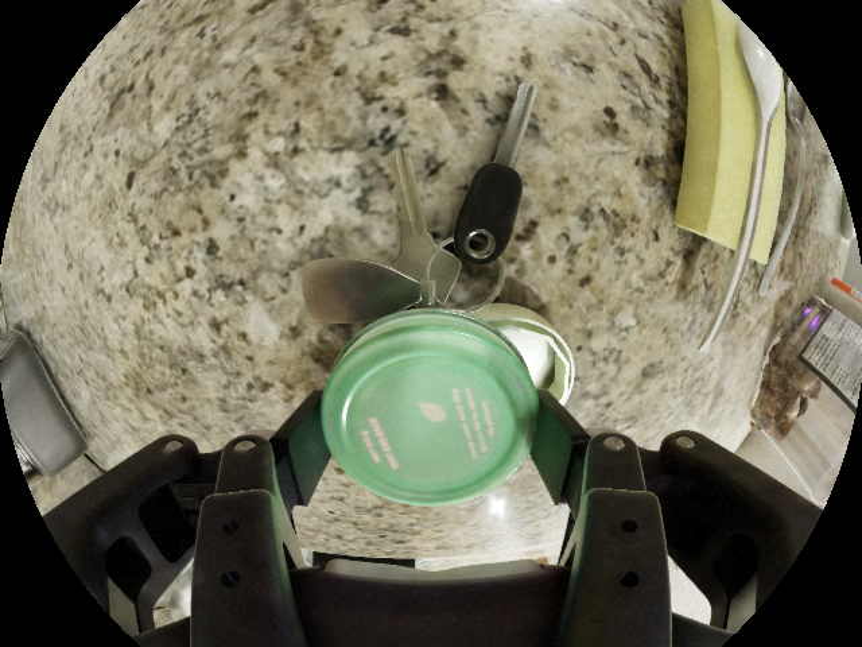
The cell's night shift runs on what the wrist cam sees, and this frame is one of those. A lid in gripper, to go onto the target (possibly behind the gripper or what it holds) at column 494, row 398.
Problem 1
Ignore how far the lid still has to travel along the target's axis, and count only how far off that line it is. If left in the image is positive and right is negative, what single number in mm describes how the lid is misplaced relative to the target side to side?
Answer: +23.9 mm

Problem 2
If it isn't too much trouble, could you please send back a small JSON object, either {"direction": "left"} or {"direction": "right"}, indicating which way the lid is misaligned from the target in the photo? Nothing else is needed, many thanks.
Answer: {"direction": "left"}

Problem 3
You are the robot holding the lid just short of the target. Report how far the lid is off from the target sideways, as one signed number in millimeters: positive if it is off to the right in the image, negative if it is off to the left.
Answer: -23.9 mm

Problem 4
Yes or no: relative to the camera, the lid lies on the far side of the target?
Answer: No

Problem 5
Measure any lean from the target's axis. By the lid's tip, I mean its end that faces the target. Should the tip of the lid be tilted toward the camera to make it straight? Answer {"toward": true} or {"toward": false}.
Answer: {"toward": true}

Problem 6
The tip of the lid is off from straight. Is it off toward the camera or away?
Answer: away

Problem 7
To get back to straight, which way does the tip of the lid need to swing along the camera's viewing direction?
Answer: Toward the camera
